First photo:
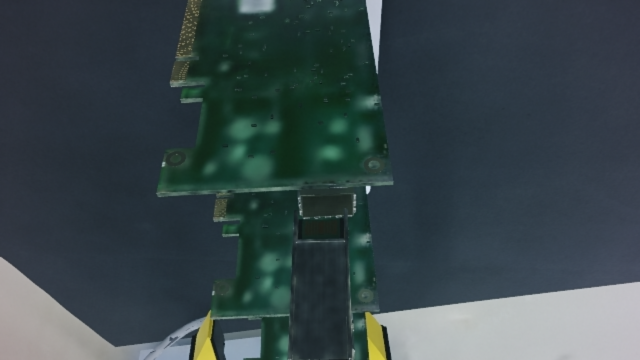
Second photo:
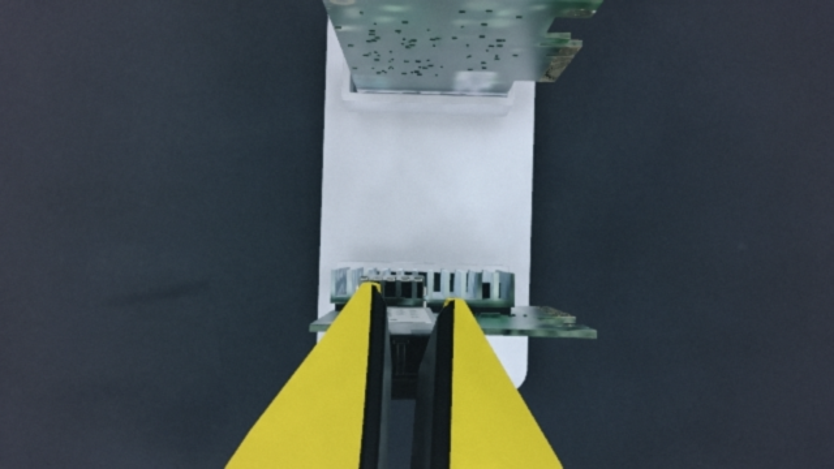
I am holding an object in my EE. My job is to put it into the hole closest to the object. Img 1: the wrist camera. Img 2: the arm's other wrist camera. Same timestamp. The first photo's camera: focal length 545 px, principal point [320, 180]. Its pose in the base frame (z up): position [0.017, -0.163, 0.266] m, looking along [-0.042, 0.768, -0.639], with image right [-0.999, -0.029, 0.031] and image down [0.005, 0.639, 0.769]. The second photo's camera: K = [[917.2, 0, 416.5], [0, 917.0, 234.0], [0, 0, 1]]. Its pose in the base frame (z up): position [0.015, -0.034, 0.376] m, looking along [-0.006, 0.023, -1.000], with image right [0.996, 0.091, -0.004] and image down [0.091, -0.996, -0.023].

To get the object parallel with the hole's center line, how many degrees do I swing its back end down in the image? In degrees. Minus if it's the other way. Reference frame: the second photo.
-1

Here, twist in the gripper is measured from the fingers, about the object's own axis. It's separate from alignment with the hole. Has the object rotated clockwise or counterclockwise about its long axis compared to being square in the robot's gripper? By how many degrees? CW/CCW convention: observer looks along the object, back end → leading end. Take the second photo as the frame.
Counterclockwise, 5°

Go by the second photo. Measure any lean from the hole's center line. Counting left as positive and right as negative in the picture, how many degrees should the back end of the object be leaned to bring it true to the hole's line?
2°

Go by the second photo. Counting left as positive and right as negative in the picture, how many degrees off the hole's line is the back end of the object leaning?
-2°

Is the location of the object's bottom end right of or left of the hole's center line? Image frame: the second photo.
Right

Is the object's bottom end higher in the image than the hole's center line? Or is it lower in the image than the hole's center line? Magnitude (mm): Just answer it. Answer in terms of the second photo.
Lower, 4.6 mm
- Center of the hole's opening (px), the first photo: [327, 205]
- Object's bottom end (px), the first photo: [321, 216]
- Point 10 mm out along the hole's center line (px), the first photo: [328, 236]
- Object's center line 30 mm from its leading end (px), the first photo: [320, 325]
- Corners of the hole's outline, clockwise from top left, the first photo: [300, 195], [353, 193], [353, 214], [302, 217]
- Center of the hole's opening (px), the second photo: [390, 303]
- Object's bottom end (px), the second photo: [397, 326]
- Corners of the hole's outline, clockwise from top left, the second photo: [359, 280], [423, 281], [422, 326], [357, 325]
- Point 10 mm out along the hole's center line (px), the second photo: [389, 305]
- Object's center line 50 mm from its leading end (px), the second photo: [400, 356]
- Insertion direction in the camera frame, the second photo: [0.00, 0.02, 1.00]
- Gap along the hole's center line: 6.8 mm
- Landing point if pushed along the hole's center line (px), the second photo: [398, 324]
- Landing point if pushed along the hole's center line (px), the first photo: [320, 195]

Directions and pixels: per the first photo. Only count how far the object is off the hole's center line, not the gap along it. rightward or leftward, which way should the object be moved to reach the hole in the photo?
rightward
